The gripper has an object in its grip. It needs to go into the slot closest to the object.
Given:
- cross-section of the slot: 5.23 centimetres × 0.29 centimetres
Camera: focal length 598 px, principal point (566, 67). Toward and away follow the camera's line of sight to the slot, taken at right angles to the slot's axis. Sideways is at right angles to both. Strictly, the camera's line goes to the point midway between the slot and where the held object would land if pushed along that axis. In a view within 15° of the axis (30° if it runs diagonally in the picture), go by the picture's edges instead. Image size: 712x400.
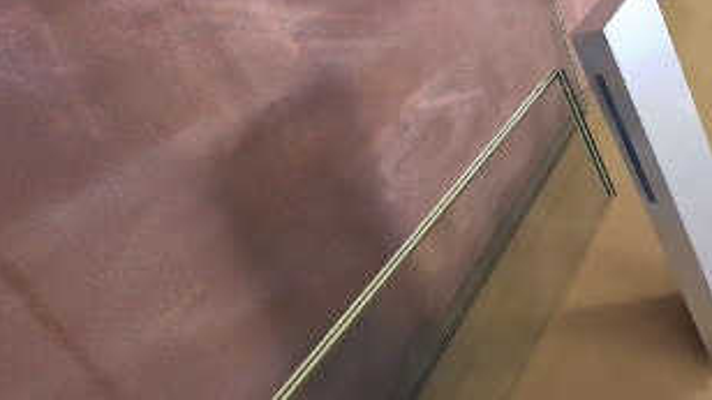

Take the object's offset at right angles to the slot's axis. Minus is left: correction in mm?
12.1 mm
